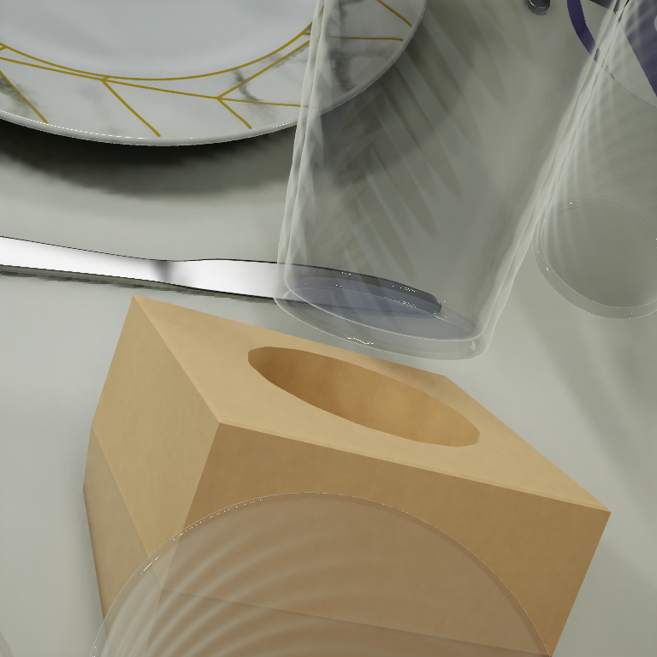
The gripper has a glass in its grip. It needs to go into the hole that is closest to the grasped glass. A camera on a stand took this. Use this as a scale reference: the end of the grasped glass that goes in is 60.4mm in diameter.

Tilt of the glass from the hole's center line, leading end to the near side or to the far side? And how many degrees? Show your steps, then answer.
If it were straight, the glass would be seen about 80° from end-on
It's seen about 76° from end-on
Its rear end leans 80 - 76 = 4° to the near side, so its leading end points to the far side
Answer: 4° to the far side
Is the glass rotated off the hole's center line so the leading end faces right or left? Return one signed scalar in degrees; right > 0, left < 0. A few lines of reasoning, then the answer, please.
Leading end at (378, 322)
50 mm back along its center line: (430, 132)
If it were straight, that would be at (446, 136)
The difference has a component of 16.3 px left
At about 4.02 px/mm, that's 16.3 / 4.02 = 4.1 mm
Its rear end leans asin(4.1 / 50) = 5° that way, so its leading end points right
Answer: 5
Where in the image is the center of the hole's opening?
(364, 394)
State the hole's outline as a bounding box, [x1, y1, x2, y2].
[248, 347, 479, 446]
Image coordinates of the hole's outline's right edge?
(481, 436)
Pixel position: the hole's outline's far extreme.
(372, 370)
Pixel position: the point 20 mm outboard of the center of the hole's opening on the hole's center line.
(390, 322)
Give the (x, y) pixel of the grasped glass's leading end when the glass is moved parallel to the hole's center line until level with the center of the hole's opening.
(354, 388)
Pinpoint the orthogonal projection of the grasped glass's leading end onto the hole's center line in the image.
(388, 327)
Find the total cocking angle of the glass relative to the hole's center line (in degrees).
6
